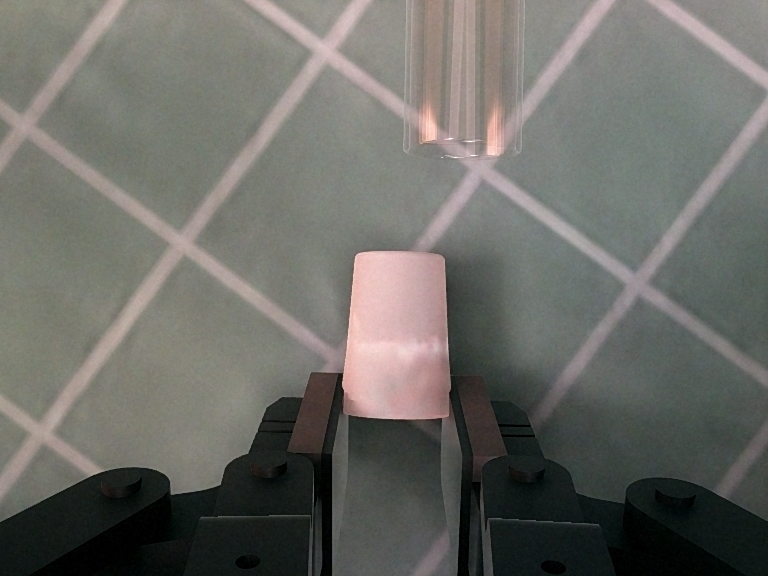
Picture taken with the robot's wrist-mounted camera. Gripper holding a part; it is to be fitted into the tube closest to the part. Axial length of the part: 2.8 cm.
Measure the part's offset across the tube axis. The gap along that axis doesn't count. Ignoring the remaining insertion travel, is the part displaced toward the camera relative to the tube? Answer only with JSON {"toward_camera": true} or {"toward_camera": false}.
{"toward_camera": false}
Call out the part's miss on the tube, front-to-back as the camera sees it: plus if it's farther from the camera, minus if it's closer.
+6.6 mm
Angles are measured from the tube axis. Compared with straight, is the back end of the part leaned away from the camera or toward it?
Toward the camera
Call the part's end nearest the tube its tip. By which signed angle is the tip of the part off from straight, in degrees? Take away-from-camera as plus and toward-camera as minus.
+3.9°
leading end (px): (400, 254)
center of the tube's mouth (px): (461, 152)
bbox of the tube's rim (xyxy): [408, 144, 516, 159]
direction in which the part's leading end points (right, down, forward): [0.03, -1.00, 0.05]
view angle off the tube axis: 81.9°
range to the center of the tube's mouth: 14.5 cm
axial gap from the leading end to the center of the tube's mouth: 1.73 cm
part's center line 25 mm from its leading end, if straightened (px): (397, 395)
